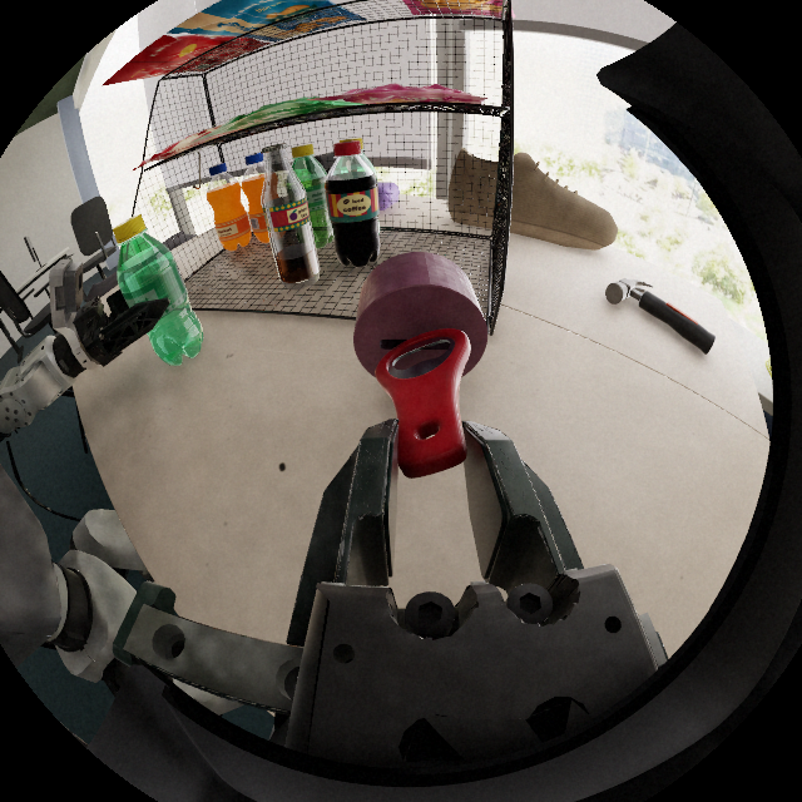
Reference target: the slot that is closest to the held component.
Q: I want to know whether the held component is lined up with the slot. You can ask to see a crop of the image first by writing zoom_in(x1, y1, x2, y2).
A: zoom_in(240, 220, 590, 570)
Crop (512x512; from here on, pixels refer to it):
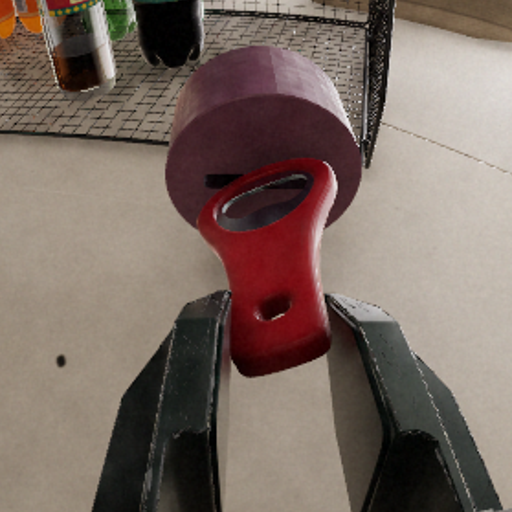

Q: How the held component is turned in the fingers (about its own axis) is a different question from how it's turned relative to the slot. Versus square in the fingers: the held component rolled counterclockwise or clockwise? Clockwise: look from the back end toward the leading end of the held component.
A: Counterclockwise

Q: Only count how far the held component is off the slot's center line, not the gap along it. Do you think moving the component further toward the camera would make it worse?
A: Yes

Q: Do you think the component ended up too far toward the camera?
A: Yes

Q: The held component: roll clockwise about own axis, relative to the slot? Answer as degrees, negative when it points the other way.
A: -25

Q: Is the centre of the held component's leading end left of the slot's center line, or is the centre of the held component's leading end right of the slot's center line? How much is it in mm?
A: Left, 1 mm

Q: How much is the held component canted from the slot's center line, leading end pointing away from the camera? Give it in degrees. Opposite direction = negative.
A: 17

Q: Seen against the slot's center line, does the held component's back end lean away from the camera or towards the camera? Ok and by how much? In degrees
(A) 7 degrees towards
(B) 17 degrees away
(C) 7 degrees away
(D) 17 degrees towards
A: D

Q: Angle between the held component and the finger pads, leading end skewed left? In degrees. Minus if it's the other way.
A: 0

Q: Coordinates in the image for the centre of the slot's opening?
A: (264, 181)

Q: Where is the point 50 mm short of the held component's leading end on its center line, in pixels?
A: (269, 239)

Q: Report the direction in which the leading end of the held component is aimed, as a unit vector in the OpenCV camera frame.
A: [0.01, -0.54, 0.84]

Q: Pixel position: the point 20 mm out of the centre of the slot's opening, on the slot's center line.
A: (268, 216)

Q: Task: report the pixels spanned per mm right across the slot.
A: 2.5

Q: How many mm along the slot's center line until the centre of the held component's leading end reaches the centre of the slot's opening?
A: 8 mm

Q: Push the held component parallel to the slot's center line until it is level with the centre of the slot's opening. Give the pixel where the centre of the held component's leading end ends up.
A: (261, 160)
